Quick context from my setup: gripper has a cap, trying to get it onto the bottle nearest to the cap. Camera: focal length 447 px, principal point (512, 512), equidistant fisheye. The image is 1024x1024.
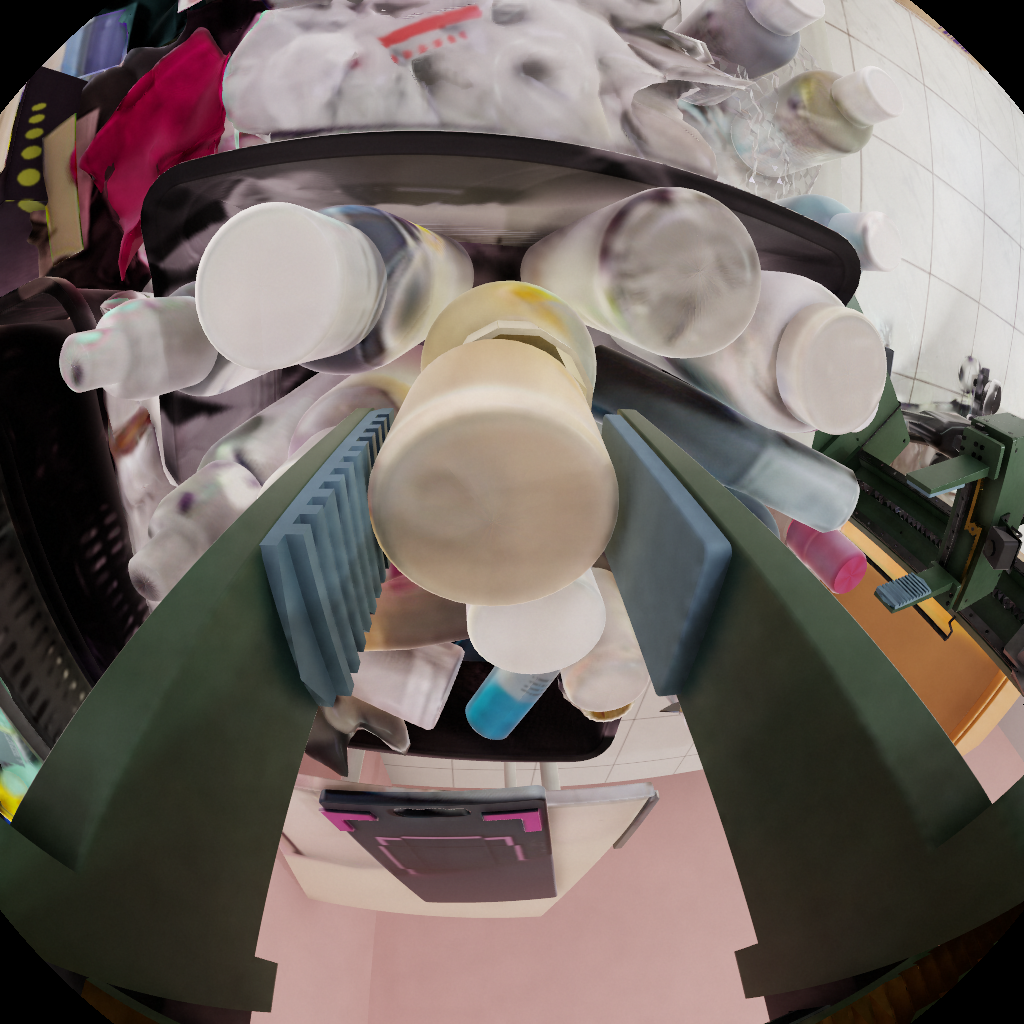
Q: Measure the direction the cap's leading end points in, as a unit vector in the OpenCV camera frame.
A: [-0.04, -0.57, 0.82]

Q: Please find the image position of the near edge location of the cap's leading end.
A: (483, 339)

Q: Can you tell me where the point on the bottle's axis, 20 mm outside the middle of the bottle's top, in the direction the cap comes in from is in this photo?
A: (522, 432)

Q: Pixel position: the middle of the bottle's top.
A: (516, 404)

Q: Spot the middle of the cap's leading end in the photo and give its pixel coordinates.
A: (495, 430)

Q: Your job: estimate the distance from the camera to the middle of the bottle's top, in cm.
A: 9.7 cm

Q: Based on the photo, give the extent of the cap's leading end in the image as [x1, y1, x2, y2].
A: [402, 338, 589, 508]

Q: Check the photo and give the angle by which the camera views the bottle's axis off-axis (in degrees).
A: 14°

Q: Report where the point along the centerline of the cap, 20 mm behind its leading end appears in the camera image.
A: (496, 479)

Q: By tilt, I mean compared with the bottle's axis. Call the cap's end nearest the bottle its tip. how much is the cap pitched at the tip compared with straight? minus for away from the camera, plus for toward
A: +7°

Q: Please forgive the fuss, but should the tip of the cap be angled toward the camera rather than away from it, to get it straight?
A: No

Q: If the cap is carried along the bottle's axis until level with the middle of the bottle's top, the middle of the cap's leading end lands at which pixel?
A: (495, 425)

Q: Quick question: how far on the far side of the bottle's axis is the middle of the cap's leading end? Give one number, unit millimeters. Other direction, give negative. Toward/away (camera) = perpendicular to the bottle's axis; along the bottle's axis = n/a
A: 4.0

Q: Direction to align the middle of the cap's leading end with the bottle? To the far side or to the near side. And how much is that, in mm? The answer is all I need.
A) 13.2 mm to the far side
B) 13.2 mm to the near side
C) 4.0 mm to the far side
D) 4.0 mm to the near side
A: D
